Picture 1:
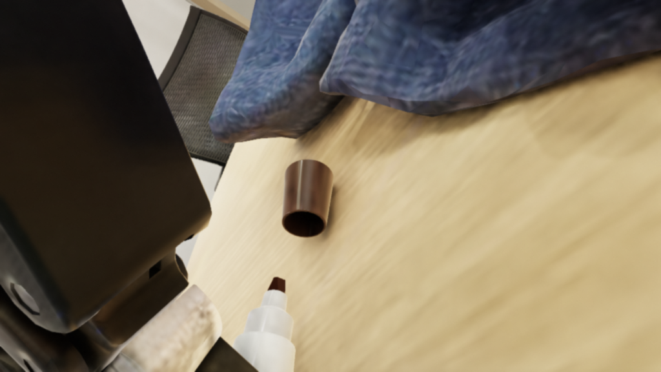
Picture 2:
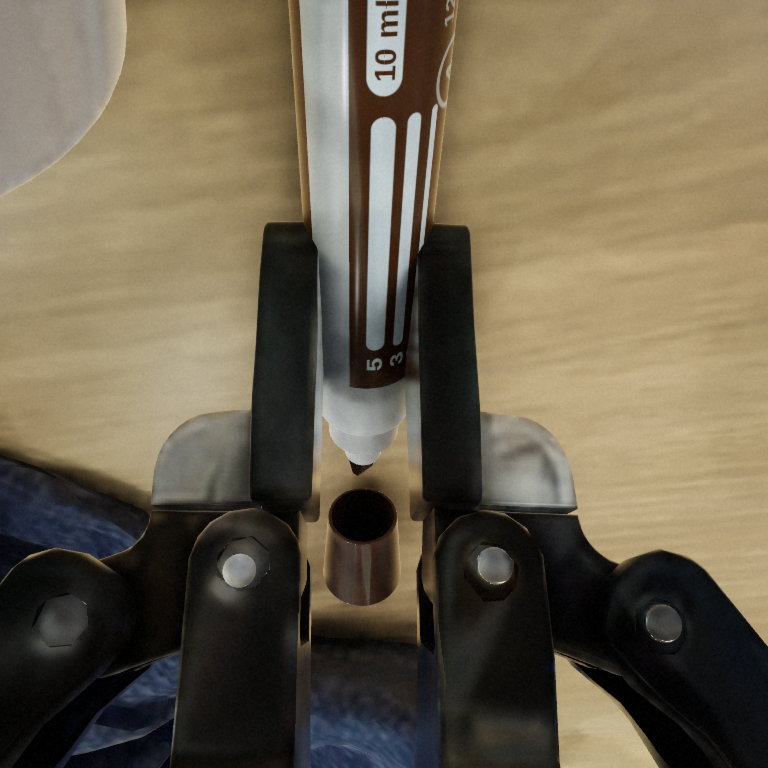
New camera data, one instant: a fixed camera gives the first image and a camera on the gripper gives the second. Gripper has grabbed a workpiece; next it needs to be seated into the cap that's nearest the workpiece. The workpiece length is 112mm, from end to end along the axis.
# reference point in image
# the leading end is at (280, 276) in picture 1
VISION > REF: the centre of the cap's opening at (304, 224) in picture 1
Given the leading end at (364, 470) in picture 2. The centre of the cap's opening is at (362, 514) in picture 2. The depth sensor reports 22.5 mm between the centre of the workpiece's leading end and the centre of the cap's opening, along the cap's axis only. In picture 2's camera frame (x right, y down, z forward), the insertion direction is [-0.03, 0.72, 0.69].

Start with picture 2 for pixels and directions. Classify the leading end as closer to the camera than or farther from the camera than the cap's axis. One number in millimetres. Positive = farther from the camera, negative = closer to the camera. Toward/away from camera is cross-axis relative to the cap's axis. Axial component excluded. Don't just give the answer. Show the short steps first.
Picture 2: leading end at (364, 470), cap at (362, 514)
Picture 1: leading end at (280, 276), cap at (304, 224)
Let g be the gap along the axis, d the offset away from picture 2's camera, and s the offset to the right in picture 2
s ≈ 0.2 mm
In picture 2 it looks 8.5 mm out along the axis: 0.58 g + 0.81 d = 8.5
In picture 1 it looks -5.1 mm across the axis (right is positive): 0.88 d - 0.48 s = -5.1
Solving: g = 22.6 mm, d = -5.7 mm
So: -5.7

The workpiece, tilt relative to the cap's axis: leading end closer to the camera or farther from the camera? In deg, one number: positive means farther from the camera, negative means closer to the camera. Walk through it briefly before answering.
If it were straight, the workpiece would be seen about 39° from end-on
It's seen about 36° from end-on
Its tail end leans 39 - 36 = 3° closer to the camera, so its leading end points farther from the camera
So: 3

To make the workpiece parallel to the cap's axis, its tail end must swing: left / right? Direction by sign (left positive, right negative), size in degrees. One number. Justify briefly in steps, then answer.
Leading end at (364, 470)
50 mm back along its center line: (369, 261)
If it were straight, that would be at (367, 249)
The difference has a component of 2.4 px right
At about 6.99 px/mm, that's 2.4 / 6.99 = 0.3 mm
Its tail end leans asin(0.3 / 50) = 0° that way
So: 0
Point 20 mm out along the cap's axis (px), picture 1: (298, 275)
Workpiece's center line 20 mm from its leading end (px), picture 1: (266, 343)
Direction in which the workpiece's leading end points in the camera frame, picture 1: [0.09, -0.69, 0.71]
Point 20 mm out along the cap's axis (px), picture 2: (363, 456)
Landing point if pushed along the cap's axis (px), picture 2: (363, 536)
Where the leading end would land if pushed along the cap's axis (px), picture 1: (289, 218)

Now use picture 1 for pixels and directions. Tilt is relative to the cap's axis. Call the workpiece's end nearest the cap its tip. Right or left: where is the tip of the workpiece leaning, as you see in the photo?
right

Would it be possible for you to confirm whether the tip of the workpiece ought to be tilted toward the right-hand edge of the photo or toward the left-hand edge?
It ought to be tilted toward the left-hand edge.
